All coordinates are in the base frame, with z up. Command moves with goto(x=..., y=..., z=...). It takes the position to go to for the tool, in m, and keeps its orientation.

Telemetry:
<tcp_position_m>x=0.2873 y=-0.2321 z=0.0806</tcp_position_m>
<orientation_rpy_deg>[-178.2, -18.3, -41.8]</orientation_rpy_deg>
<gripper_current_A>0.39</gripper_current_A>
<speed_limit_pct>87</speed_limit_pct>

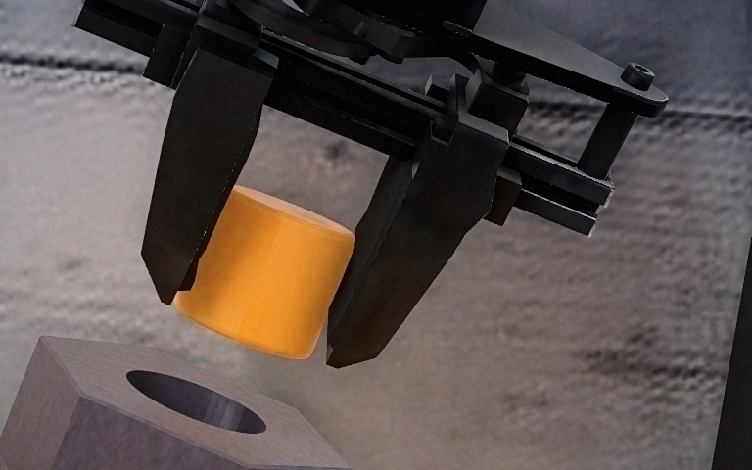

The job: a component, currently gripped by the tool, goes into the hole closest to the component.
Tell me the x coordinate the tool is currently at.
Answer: 0.2873
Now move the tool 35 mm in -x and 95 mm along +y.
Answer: goto(x=0.2523, y=-0.1371, z=0.0806)
